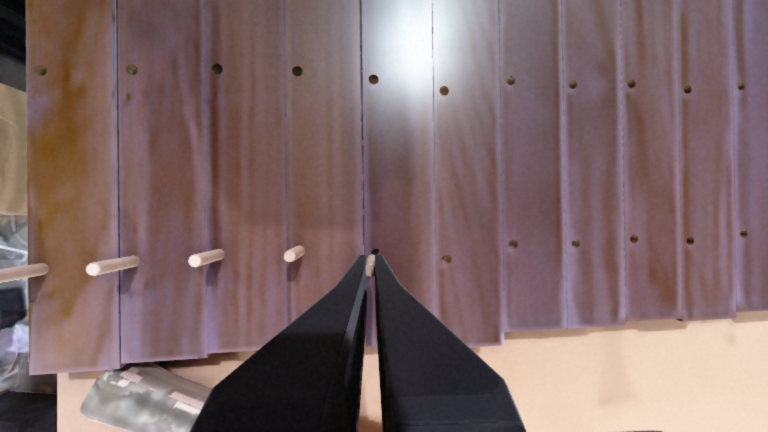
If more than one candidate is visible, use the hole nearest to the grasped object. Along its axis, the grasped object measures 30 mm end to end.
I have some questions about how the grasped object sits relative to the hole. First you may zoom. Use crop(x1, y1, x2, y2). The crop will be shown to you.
crop(320, 230, 420, 330)
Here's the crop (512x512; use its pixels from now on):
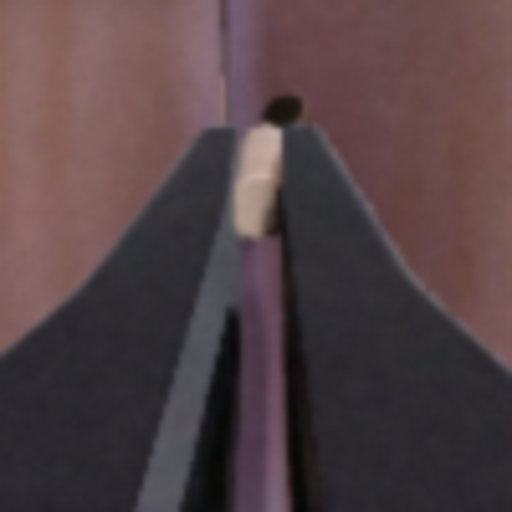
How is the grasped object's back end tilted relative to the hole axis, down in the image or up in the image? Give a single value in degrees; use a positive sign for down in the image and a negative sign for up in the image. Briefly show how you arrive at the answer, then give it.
Leading end at (266, 151)
30 mm back along its center line: (258, 207)
If it were straight, that would be at (285, 215)
The difference has a component of 8.0 px up in the image
At about 12.35 px/mm, that's 8.0 / 12.35 = 0.6 mm
Its back end leans asin(0.6 / 30) = 1° that way, so its leading end points down in the image
So: -1
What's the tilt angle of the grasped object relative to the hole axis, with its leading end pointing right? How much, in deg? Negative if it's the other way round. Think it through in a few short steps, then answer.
Leading end at (266, 151)
30 mm back along its center line: (258, 207)
If it were straight, that would be at (285, 215)
The difference has a component of 27.4 px left
At about 12.34 px/mm, that's 27.4 / 12.34 = 2.2 mm
Its back end leans asin(2.2 / 30) = 4° that way, so its leading end points right
So: +4
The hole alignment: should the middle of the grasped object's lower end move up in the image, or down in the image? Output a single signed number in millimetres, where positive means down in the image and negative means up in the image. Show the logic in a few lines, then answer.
Leading end at (266, 151), hole at (287, 120)
Gap along the axis ≈ 2.5 mm
Pushed straight in, it lands at (264, 147)
Its miss has a component of 26.7 px down in the image
Scale that way ≈ 9.39 px/mm
Offset = 26.7 / 9.39 = 2.8 mm
So: -2.8
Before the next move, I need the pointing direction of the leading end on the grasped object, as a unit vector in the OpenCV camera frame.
[-0.03, 0.02, 1.00]
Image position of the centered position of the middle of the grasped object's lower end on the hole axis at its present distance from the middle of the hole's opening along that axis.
(289, 123)
